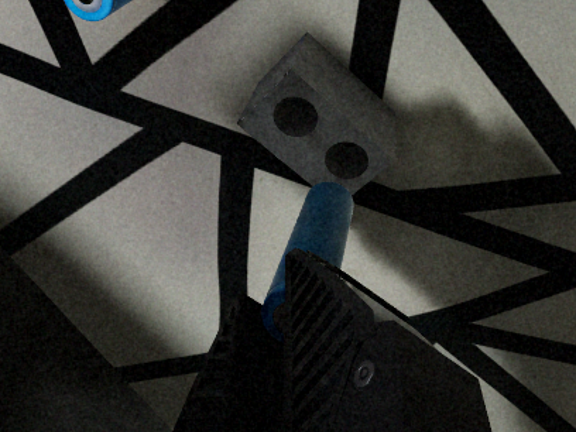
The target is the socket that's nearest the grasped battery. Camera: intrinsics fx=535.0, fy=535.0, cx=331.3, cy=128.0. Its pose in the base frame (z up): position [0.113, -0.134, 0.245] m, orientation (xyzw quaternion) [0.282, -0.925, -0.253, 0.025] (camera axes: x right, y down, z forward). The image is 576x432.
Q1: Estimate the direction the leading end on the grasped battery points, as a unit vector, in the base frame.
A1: [-0.12, 0.12, -0.99]
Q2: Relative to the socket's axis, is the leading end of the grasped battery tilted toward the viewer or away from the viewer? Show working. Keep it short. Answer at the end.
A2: Leading end at (329, 202)
30 mm back along its center line: (317, 245)
If it were straight, that would be at (320, 257)
The difference has a component of 11.2 px toward the viewer
At about 2.31 px/mm, that's 11.2 / 2.31 = 4.8 mm
Its tail end leans asin(4.8 / 30) = 9° that way, so its leading end points away from the viewer
So: away
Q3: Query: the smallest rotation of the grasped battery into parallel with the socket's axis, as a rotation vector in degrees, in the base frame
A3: [-7, -7, 0]
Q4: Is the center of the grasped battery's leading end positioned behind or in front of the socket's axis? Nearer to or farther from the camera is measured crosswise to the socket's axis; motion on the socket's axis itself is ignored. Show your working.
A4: Leading end at (329, 202), socket at (346, 160)
Gap along the axis ≈ 36.1 mm
Pushed straight in, it lands at (338, 152)
Its miss has a component of 6.4 px toward the viewer
Scale that way ≈ 1.93 px/mm
Offset = 6.4 / 1.93 = 3.3 mm
So: in front
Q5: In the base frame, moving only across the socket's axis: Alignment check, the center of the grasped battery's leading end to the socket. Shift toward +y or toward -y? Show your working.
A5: Move to the right ≈ 4.2 mm, along [-0.90, -0.43, 0.00]
Move away from the viewer ≈ 3.3 mm, along [-0.43, 0.90, 0.00]
y: 4.2 × -0.43 + 3.3 × 0.9 = 1.2 mm
So: +y
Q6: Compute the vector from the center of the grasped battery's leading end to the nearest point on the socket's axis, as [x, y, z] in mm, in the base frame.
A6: [-5.2, 1.2, 0.0]
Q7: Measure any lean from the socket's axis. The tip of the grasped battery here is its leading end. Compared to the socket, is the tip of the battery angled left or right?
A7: Right.
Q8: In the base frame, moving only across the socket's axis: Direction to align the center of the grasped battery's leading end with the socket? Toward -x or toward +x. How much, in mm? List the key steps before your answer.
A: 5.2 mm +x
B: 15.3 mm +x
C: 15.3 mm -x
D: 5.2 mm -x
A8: Move to the right ≈ 4.2 mm, along [-0.90, -0.43, 0.00]
Move away from the viewer ≈ 3.3 mm, along [-0.43, 0.90, 0.00]
x: 4.2 × -0.9 + 3.3 × -0.43 = -5.2 mm
So: D
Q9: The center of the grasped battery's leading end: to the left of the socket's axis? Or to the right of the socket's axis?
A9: left
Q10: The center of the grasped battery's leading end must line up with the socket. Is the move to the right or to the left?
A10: right
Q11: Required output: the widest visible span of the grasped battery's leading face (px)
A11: 49 px
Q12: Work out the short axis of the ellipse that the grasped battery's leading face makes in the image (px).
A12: 43 px
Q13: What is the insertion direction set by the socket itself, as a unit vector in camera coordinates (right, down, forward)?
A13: [0.10, -0.48, 0.87]
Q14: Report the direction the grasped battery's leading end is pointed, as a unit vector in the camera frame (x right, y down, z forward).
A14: [0.13, -0.33, 0.94]
